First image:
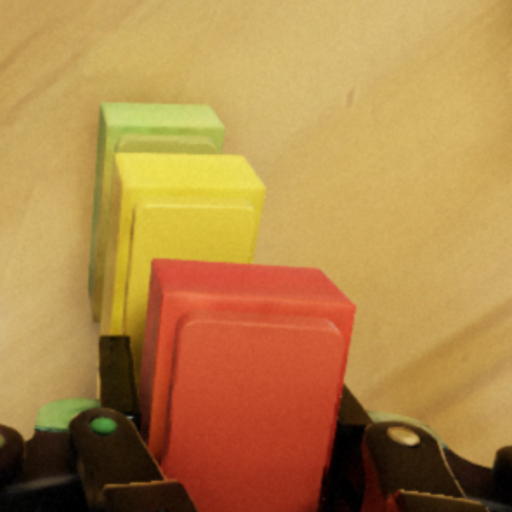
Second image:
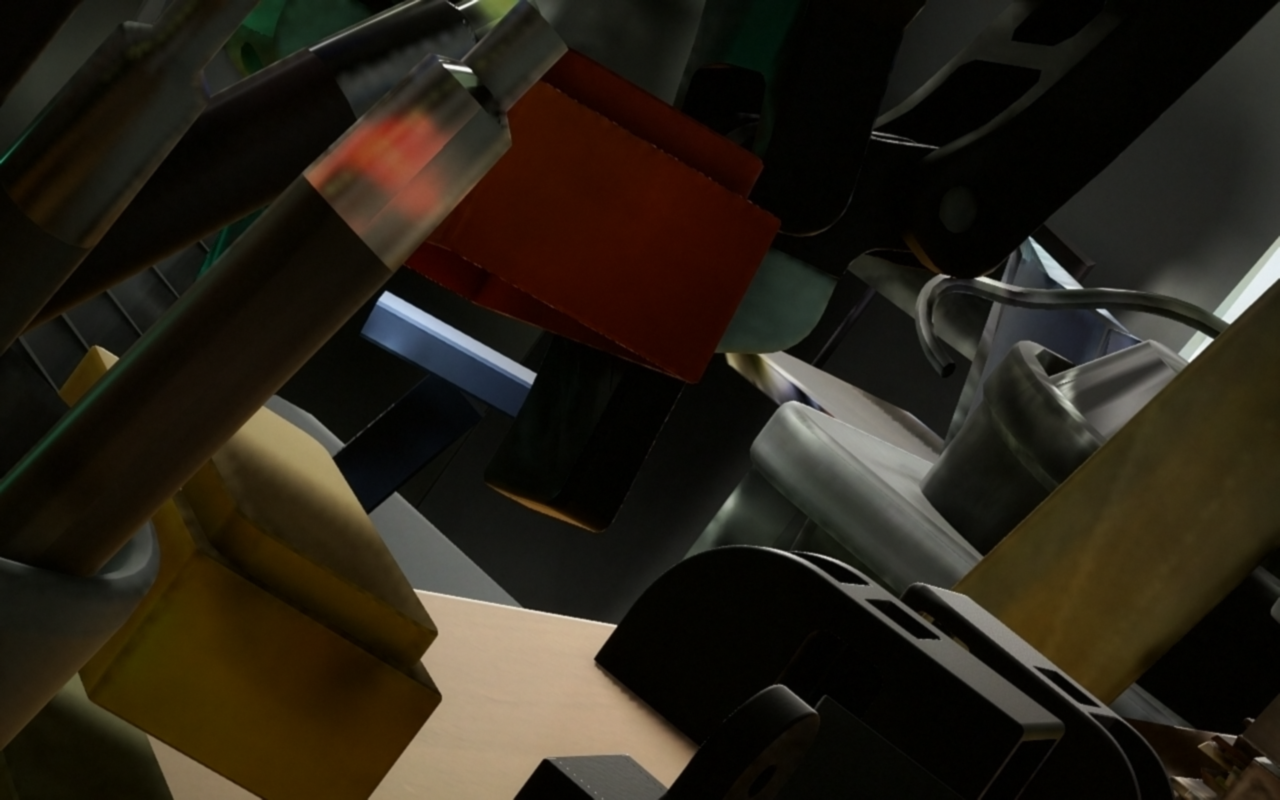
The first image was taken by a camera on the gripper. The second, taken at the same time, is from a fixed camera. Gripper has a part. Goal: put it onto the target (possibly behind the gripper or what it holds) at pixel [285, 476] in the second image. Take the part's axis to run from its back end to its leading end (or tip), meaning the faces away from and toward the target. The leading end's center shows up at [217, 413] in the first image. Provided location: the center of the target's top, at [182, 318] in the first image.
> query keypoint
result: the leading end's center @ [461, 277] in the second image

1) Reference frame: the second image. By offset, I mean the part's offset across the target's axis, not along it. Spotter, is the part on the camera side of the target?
Yes

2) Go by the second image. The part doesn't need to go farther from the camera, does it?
Yes, it does.

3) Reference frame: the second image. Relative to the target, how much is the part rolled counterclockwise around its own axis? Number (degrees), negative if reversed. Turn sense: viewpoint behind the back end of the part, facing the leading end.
-1

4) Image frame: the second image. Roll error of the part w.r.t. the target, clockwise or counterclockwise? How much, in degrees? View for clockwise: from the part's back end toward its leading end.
1° clockwise

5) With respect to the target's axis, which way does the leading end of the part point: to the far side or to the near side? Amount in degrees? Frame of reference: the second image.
10° to the near side

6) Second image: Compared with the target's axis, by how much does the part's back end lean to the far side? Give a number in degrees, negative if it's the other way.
10

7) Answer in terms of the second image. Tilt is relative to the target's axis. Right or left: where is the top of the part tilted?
left

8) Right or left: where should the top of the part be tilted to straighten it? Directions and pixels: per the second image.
right
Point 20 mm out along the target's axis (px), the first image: [200, 373]
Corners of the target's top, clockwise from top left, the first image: [135, 203], [260, 206], [223, 415], [115, 415]
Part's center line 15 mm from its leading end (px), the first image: [231, 456]
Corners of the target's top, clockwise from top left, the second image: [137, 325], [325, 443], [449, 642], [239, 514]
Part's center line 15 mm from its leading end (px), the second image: [526, 154]
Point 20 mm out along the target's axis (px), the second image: [393, 328]
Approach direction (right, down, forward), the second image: [-0.59, 0.80, 0.11]
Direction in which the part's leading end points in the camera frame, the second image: [-0.46, 0.89, -0.05]
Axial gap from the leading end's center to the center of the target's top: 29.0 mm
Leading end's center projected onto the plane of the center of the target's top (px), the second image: [304, 493]
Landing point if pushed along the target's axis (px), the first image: [189, 327]

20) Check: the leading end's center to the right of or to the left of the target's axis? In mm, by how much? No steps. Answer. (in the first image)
0.8 mm right

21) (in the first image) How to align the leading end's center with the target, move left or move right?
Left
